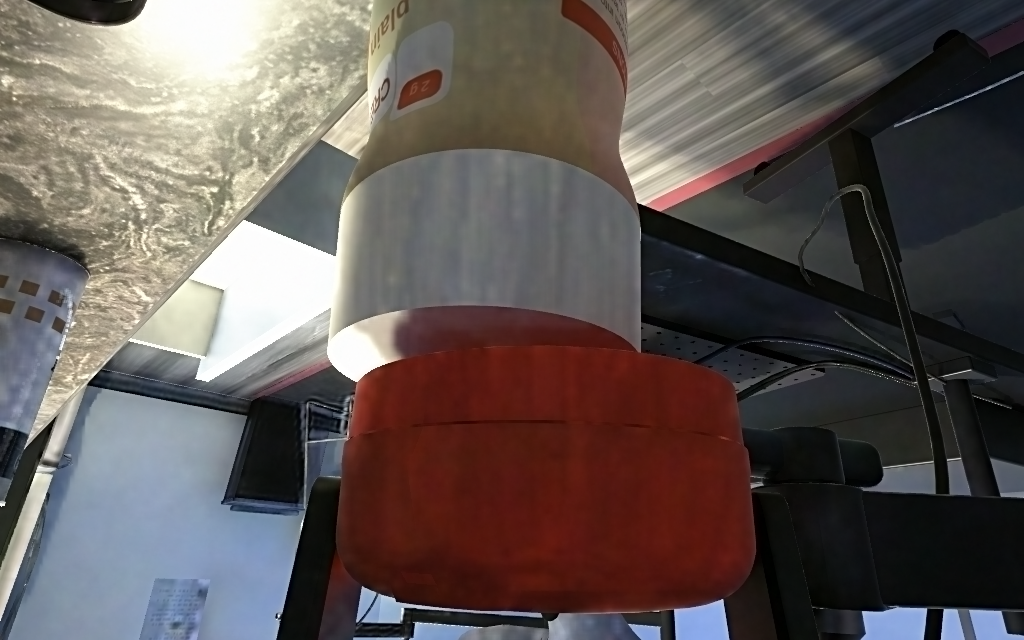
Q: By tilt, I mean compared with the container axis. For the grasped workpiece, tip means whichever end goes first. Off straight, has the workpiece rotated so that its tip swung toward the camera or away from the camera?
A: Toward the camera
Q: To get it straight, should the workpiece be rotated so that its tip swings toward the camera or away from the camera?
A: Away from the camera
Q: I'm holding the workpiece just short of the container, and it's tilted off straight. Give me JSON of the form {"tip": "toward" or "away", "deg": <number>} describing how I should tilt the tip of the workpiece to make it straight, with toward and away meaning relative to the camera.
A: {"tip": "away", "deg": 4}
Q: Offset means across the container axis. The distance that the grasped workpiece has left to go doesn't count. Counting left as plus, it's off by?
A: -12 mm
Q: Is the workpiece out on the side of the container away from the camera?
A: No
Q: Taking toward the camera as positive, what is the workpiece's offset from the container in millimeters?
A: 6 mm
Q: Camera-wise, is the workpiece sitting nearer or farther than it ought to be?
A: nearer
